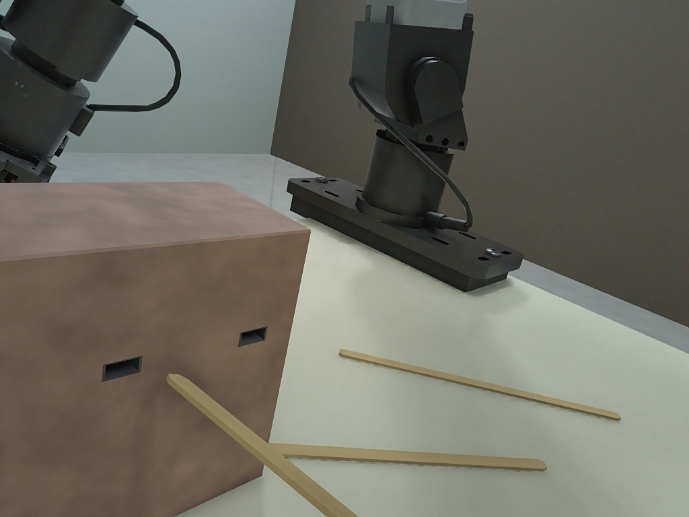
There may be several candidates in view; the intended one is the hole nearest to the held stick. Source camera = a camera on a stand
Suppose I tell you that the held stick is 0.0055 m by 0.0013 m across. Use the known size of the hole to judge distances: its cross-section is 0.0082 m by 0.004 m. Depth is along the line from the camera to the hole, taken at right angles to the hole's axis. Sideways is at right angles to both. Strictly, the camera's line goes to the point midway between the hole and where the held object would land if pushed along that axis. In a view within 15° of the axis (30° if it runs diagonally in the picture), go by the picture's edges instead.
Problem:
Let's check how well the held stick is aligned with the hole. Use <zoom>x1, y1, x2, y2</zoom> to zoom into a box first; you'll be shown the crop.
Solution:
<zoom>80, 287, 310, 517</zoom>
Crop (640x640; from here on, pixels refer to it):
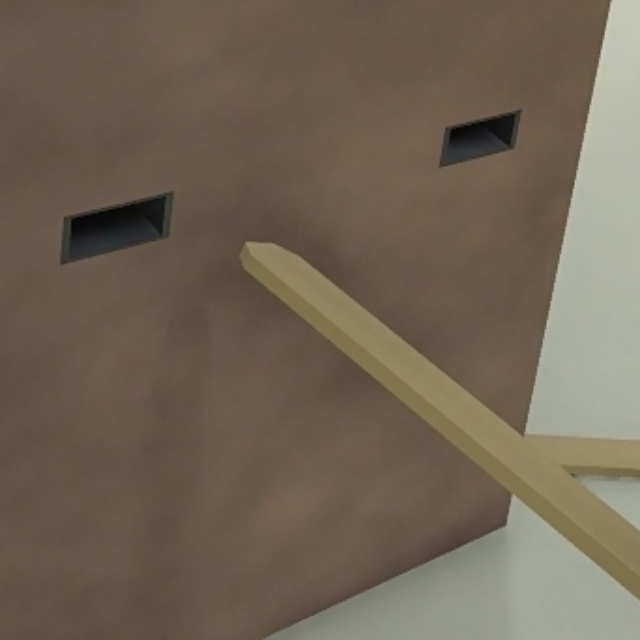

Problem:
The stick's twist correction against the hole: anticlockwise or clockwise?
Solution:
The twist correction is anticlockwise.

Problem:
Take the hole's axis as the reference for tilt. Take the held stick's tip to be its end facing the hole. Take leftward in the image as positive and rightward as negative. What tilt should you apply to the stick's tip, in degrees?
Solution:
-4°

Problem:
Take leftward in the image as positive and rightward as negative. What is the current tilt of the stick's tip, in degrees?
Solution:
4°

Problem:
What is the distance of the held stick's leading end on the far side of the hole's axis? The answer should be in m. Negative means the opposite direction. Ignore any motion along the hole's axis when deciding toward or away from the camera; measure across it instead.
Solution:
+0.0046

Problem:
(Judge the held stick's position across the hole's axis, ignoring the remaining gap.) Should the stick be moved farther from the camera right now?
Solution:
No

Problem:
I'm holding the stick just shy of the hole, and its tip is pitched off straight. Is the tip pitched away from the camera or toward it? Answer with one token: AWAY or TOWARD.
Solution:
TOWARD

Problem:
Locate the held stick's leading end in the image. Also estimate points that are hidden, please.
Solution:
(256, 249)

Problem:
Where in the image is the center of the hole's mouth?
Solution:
(118, 227)

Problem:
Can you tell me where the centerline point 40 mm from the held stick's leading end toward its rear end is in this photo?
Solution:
(586, 520)

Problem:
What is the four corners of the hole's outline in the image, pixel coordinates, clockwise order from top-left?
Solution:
(71, 218), (166, 196), (162, 236), (68, 259)

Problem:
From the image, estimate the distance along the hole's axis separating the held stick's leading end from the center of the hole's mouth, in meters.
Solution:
0.0085 m

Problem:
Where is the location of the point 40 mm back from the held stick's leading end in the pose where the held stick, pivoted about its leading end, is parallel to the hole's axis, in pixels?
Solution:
(544, 540)

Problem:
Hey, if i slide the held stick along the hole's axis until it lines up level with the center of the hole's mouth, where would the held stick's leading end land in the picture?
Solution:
(208, 200)
